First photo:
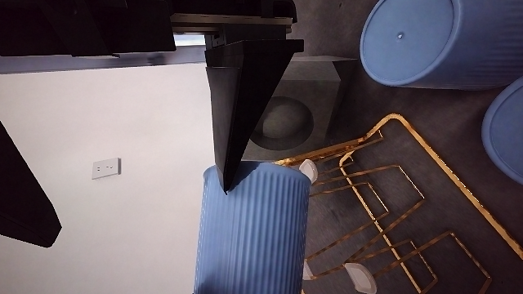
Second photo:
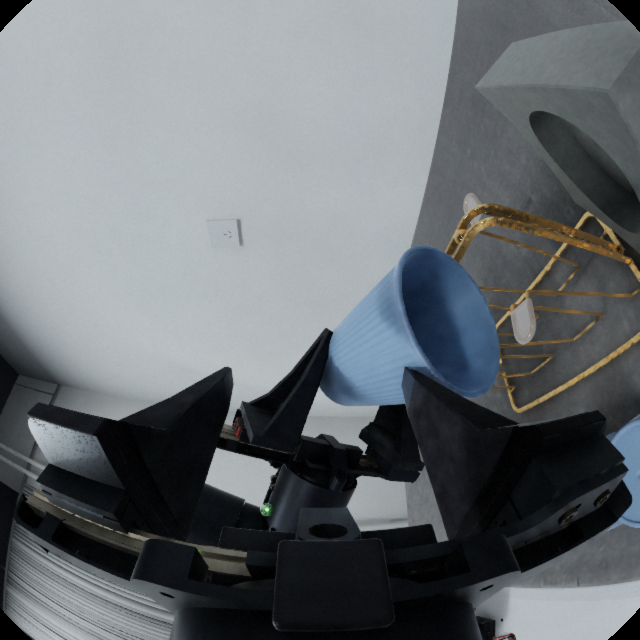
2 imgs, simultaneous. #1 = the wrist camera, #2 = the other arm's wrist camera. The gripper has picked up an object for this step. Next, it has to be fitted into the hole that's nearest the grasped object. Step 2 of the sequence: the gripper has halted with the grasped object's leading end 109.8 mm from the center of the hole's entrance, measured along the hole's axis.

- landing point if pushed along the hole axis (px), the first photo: (263, 105)
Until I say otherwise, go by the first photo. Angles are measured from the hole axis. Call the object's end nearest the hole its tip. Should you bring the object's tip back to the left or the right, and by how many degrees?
The left, 2°
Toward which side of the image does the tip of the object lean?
Right
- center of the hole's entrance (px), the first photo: (278, 126)
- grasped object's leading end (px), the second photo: (458, 315)
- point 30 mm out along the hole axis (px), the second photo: (556, 206)
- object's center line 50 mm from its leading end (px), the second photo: (395, 347)
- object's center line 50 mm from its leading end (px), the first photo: (250, 253)
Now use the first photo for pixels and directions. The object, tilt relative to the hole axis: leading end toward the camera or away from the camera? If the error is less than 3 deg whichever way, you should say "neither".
toward
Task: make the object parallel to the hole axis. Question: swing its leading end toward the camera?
no
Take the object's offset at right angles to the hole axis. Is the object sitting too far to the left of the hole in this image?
Yes
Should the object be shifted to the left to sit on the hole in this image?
No
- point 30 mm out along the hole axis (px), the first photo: (278, 142)
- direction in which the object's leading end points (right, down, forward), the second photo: [0.47, -0.38, -0.80]
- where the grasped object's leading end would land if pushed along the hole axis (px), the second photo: (608, 162)
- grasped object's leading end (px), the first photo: (257, 182)
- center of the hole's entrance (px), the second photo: (587, 171)
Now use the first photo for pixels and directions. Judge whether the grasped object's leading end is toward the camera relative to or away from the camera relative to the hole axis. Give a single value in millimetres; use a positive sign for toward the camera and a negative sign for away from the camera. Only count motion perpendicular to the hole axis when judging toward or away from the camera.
32.7
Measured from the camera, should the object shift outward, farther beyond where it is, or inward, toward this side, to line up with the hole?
Outward
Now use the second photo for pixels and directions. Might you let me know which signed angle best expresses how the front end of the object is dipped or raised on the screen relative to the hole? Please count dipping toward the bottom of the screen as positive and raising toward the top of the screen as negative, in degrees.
+11°
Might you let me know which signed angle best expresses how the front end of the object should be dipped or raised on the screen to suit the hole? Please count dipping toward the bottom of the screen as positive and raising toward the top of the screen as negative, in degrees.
-11°
